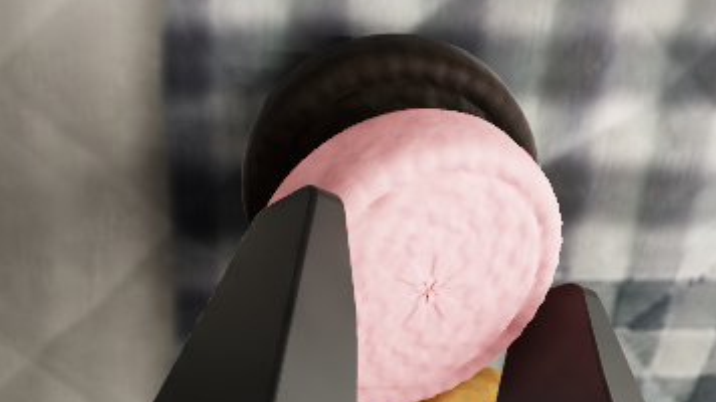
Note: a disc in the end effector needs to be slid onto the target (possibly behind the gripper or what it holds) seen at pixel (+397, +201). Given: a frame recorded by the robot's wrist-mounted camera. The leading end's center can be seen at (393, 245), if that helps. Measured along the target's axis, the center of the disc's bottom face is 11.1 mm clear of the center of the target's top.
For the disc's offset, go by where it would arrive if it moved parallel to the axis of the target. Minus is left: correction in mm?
2.2 mm
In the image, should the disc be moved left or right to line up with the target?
Right
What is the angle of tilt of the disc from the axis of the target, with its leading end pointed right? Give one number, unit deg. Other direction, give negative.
-15
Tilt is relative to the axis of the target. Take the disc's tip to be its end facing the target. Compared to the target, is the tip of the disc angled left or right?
Left.
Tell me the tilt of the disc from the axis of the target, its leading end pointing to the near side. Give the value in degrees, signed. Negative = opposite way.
10
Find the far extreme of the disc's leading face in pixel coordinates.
(417, 348)
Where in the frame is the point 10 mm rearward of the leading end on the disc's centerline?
(428, 290)
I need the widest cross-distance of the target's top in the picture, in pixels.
296
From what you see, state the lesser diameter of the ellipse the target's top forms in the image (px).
261
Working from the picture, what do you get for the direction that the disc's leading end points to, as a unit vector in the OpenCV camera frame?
[-0.42, -0.53, 0.73]
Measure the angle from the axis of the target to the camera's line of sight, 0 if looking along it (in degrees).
28
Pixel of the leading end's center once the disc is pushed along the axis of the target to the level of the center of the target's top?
(381, 205)
